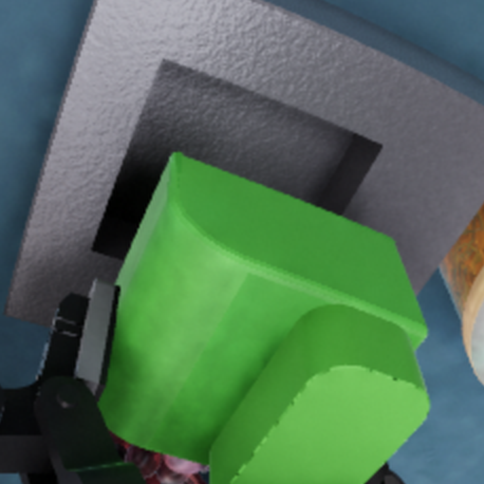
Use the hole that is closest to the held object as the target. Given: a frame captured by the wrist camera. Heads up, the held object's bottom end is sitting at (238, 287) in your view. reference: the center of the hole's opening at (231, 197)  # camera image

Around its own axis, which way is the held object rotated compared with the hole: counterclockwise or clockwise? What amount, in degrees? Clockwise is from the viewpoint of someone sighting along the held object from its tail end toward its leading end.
clockwise, 1°
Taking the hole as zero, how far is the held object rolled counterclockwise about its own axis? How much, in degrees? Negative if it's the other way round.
-1
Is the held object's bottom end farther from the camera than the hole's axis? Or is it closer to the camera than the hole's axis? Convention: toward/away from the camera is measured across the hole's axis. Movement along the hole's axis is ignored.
farther
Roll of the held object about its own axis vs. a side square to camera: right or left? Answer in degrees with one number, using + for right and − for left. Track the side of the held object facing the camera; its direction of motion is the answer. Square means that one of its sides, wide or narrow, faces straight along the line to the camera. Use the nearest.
28
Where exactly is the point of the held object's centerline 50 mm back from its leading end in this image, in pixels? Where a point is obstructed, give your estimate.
(247, 426)
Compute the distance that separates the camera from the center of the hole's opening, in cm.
19.2 cm
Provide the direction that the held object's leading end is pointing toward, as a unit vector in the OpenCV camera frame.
[0.03, -0.68, 0.73]
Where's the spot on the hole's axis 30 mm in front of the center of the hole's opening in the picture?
(235, 259)
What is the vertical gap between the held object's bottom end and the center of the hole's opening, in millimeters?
22.1 mm
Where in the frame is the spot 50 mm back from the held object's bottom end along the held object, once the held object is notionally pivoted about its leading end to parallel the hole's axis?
(248, 430)
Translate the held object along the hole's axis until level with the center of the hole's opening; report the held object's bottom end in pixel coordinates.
(235, 241)
